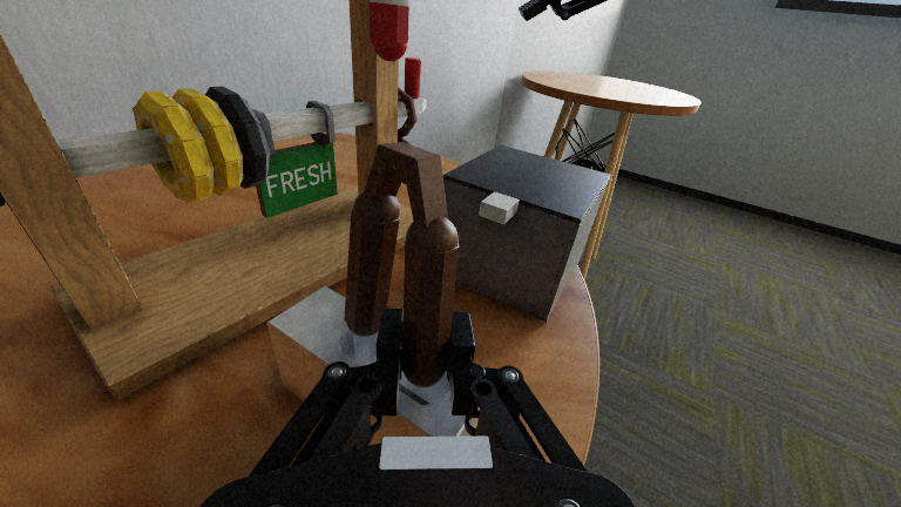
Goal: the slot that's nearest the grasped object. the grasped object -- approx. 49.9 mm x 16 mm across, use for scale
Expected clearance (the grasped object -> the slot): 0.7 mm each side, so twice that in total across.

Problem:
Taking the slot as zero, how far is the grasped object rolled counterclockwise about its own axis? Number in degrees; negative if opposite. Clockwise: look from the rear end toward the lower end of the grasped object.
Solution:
-9

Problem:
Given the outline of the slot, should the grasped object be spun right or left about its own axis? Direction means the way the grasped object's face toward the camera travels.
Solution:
right

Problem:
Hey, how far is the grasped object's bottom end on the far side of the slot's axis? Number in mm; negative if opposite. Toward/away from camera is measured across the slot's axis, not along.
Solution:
0.4
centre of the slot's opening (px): (392, 361)
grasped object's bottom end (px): (391, 354)
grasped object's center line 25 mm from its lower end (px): (396, 304)
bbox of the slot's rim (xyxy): [339, 326, 449, 404]
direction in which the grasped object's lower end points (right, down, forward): [-0.14, 0.87, 0.48]
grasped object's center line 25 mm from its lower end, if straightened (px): (392, 308)
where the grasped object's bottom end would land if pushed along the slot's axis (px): (391, 360)
